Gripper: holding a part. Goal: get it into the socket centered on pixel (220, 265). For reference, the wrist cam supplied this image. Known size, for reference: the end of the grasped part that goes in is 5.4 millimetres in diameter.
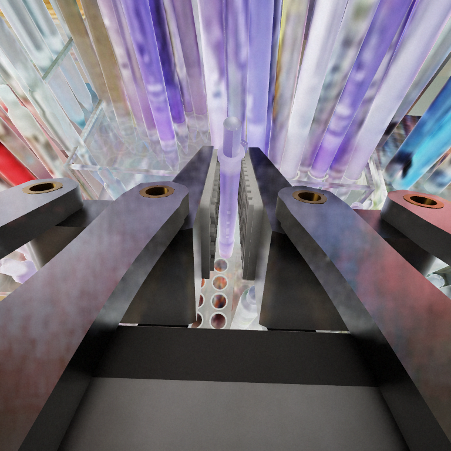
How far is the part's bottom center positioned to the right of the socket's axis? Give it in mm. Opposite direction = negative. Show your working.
Bottom at [225, 258], socket at [220, 265]
Gap along the axis ≈ 4.4 mm
Pushed straight in, it lands at [225, 260]
Its miss has a component of 4.5 px to the right
Scale that way ≈ 1.16 px/mm
Offset = 4.5 / 1.16 = 3.9 mm
So: +3.9

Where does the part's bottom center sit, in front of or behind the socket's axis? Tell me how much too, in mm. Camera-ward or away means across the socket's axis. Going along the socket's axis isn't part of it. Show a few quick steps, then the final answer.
Bottom at [225, 258], socket at [220, 265]
Gap along the axis ≈ 4.4 mm
Pushed straight in, it lands at [225, 260]
Its miss has a component of 5.0 px away from the viewer
Scale that way ≈ 1.1 px/mm
Offset = 5.0 / 1.1 = 4.5 mm
So: 4.5 mm behind

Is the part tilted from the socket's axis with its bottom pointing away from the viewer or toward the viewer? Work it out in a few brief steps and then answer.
If it were straight, the part would be seen about 21° from end-on
It's seen about 17° from end-on
Its back end leans 21 - 17 = 4° toward the viewer, so its bottom points away from the viewer
So: Away
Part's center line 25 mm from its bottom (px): [225, 248]
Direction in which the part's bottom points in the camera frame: [-0.02, 0.41, 0.91]
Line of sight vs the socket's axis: 19°
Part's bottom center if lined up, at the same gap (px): [220, 263]
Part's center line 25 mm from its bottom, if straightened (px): [225, 246]
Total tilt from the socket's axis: 4°
